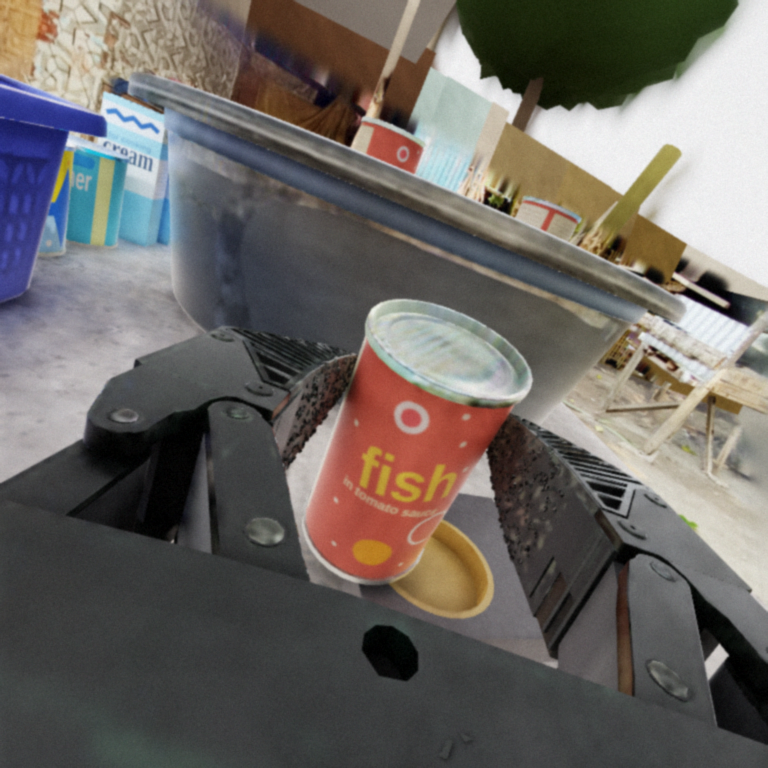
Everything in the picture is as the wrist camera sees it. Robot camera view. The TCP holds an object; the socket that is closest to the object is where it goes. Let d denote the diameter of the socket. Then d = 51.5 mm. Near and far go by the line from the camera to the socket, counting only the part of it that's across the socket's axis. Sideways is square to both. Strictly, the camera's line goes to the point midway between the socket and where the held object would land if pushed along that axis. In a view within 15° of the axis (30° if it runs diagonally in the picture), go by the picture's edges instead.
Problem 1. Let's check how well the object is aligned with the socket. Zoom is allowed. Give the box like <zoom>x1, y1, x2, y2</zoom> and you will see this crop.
<zoom>60, 230, 490, 660</zoom>
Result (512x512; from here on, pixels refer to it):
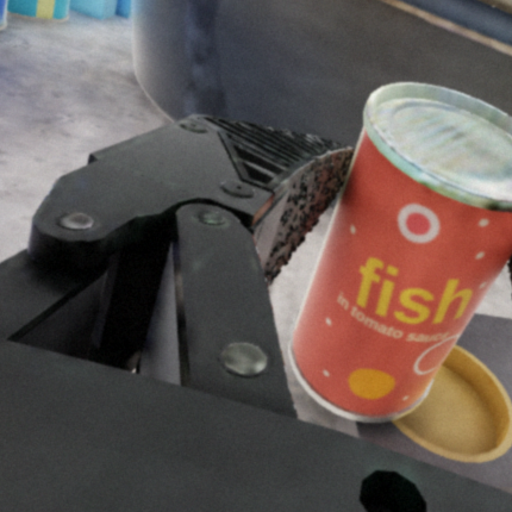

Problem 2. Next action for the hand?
Swing the object's top 12 degrees away from the camera, pivoting on its bottom. Shift the object 30 mm right and 13 mm away from the camera. Then guide it straight in.
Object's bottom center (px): [362, 350]
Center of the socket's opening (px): [441, 388]
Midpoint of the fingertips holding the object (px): [427, 198]
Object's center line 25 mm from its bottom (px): [385, 302]
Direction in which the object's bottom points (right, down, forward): [-0.31, 0.78, 0.54]
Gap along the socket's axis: 7 mm
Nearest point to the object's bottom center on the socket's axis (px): [449, 374]
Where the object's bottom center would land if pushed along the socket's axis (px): [355, 365]
